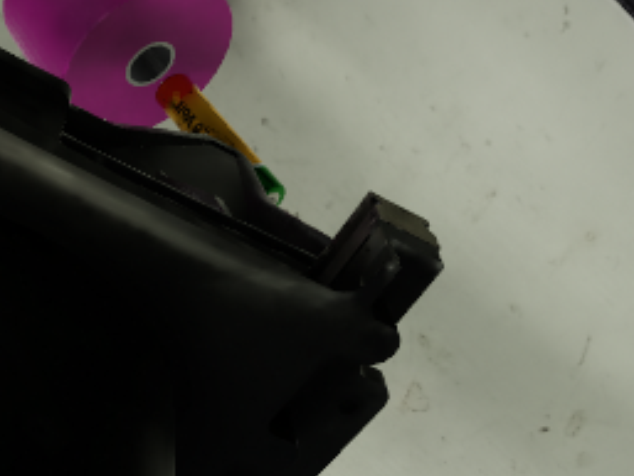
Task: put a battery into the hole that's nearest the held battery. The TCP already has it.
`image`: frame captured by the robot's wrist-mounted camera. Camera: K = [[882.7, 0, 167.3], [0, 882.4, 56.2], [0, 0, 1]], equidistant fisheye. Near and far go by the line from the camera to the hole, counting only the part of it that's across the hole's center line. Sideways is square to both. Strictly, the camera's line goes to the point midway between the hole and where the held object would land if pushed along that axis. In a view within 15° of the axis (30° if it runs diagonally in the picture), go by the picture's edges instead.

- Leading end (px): x=171, y=88
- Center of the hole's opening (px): x=150, y=64
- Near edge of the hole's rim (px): x=141, y=52
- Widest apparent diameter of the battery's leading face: 41 px
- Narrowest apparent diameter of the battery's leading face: 25 px
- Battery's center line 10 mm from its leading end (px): x=192, y=113
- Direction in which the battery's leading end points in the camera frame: [-0.50, -0.58, 0.64]
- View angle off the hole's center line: 52.9°
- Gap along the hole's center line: 1.0 cm
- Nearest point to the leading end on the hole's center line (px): x=170, y=89
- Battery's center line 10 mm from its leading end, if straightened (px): x=192, y=114
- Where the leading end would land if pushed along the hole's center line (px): x=151, y=63

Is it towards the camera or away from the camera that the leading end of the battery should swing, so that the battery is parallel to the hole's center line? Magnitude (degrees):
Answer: 3.2° towards
